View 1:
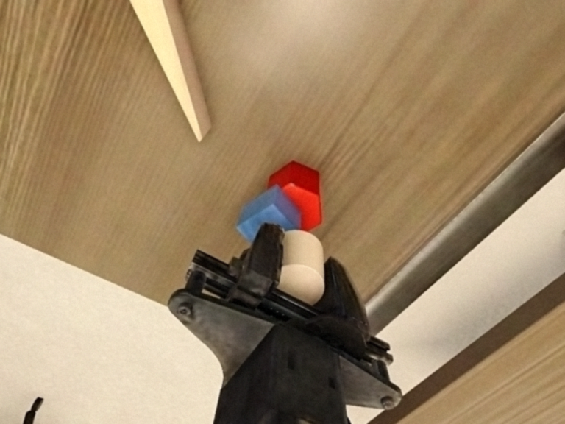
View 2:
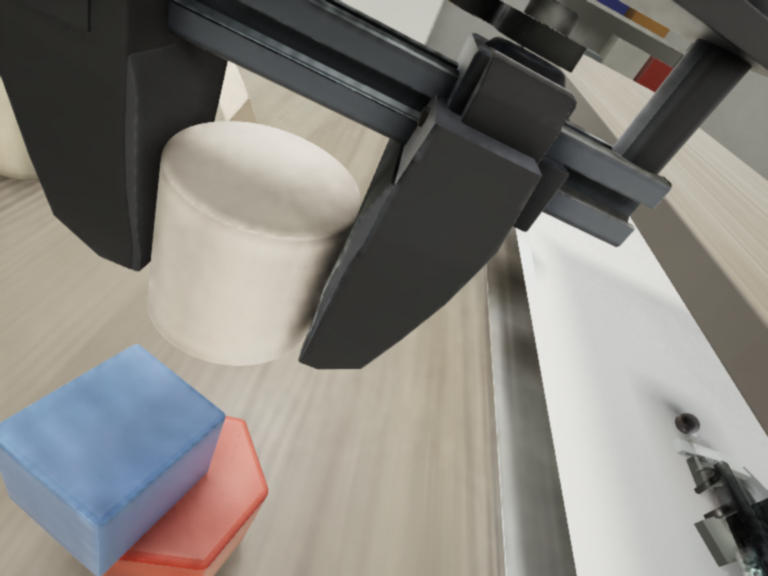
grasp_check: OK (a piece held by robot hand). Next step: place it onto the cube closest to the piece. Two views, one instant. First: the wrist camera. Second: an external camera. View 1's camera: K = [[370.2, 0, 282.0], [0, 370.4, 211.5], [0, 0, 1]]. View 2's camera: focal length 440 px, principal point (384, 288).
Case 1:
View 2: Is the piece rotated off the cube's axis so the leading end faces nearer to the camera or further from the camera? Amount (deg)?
0.9° further
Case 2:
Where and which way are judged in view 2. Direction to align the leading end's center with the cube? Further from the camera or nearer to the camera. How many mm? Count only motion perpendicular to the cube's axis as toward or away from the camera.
9 mm nearer
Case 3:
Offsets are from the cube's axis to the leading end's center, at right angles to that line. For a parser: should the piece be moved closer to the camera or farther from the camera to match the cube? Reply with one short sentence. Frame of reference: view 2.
It should be moved closer to the camera.
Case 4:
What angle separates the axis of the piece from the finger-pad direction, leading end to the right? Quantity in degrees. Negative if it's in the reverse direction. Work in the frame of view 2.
0.4
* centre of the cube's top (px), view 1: (267, 231)
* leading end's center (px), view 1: (295, 251)
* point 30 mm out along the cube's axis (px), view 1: (262, 260)
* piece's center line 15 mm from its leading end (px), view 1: (294, 269)
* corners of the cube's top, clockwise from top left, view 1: (234, 227), (273, 202), (300, 235), (262, 258)
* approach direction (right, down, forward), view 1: [0.07, -0.49, 0.87]
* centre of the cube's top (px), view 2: (119, 420)
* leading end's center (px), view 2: (235, 301)
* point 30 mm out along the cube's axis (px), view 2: (122, 324)
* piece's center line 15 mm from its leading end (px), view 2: (251, 243)
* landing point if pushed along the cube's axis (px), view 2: (213, 385)
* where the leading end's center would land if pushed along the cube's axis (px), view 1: (297, 224)
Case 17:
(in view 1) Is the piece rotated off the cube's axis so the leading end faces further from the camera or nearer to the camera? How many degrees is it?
0.9° nearer
